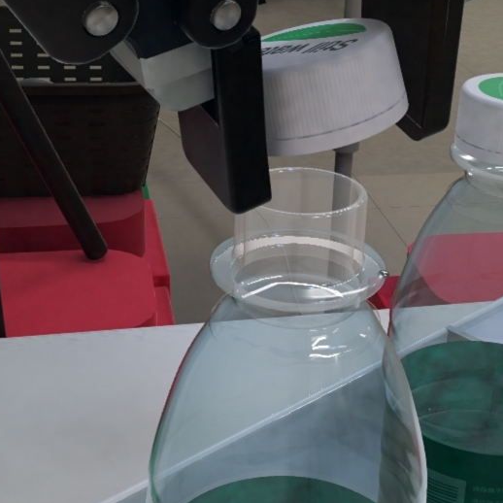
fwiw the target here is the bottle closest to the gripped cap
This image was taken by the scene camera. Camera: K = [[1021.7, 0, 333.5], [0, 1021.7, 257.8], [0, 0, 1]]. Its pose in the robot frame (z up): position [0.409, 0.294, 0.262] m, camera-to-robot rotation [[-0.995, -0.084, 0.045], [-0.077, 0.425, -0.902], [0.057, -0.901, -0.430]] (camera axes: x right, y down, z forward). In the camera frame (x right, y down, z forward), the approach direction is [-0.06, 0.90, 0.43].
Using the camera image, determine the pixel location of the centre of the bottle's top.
(301, 189)
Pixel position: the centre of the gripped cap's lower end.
(321, 122)
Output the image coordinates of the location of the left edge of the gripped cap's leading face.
(236, 140)
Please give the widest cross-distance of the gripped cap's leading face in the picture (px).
176
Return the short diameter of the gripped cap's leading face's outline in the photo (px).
53
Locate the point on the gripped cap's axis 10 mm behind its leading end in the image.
(310, 71)
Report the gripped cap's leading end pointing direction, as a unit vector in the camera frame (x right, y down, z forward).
[0.21, 0.88, 0.42]
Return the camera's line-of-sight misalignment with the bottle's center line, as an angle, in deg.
68
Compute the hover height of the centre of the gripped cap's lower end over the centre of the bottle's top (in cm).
1.30
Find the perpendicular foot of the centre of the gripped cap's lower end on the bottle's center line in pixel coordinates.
(304, 124)
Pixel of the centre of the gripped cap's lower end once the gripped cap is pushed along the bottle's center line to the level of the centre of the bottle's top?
(318, 187)
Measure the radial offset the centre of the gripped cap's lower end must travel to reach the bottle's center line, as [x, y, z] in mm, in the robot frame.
[3.1, 1.5, 0.0]
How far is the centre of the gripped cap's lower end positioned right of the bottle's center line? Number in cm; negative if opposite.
+0.32
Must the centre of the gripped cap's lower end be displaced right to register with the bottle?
No
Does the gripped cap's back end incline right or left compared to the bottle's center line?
Left
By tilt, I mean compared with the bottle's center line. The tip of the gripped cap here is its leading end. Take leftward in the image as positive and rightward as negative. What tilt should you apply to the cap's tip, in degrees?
15°
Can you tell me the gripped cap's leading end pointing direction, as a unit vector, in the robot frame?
[-0.26, -0.02, -0.97]
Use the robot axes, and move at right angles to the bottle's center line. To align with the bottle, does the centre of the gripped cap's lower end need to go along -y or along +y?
+y
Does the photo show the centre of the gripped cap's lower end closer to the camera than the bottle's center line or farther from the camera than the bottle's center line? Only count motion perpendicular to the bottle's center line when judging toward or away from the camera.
Farther
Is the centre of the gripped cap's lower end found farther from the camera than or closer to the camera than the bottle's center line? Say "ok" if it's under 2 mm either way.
ok
